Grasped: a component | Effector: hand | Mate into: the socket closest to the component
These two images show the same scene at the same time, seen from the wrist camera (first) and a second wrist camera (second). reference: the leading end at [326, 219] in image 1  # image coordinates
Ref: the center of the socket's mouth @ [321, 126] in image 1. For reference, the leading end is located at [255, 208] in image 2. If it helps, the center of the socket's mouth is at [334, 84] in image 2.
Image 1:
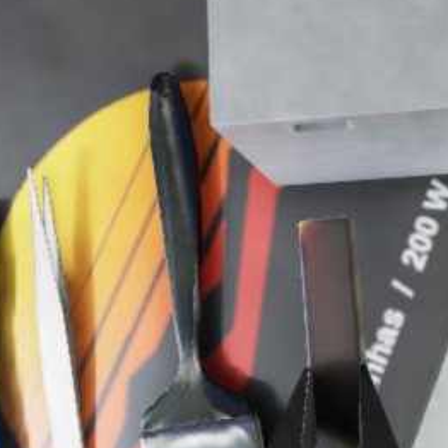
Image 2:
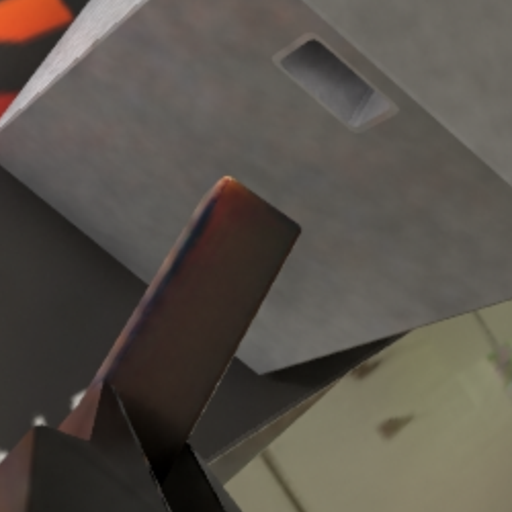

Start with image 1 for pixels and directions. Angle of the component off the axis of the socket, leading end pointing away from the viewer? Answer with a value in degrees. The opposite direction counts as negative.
0

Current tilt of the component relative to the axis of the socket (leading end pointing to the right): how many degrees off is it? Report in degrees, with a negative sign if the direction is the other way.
-1

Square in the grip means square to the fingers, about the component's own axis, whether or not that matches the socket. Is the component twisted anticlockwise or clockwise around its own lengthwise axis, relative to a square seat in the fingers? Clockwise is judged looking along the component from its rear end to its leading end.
anticlockwise

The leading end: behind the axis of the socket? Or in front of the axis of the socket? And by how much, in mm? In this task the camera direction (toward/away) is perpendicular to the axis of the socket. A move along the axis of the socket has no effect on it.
behind, 0.4 mm

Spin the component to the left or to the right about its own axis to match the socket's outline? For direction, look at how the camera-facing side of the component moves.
right

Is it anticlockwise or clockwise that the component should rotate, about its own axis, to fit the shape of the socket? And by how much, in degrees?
clockwise, 7°

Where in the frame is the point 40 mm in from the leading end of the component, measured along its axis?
[343, 436]

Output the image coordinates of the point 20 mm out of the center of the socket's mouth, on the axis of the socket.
[327, 225]

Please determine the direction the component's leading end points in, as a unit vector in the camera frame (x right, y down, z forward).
[-0.07, -0.96, 0.28]

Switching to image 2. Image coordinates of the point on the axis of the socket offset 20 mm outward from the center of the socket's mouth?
[253, 216]

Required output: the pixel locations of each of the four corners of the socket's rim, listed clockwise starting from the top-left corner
[277, 62], [314, 36], [393, 106], [353, 128]

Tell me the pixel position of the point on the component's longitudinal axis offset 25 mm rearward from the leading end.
[144, 402]

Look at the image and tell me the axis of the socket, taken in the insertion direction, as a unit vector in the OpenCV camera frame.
[0.49, -0.73, 0.47]

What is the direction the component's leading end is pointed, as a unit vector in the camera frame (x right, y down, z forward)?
[0.47, -0.75, 0.47]

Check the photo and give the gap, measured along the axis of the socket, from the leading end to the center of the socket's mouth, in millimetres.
18.8 mm

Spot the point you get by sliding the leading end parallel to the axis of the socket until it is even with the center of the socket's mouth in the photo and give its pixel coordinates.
[331, 84]

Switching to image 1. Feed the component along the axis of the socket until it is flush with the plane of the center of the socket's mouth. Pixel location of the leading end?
[320, 126]

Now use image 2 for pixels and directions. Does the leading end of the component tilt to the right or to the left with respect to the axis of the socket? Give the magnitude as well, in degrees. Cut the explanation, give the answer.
left, 1°
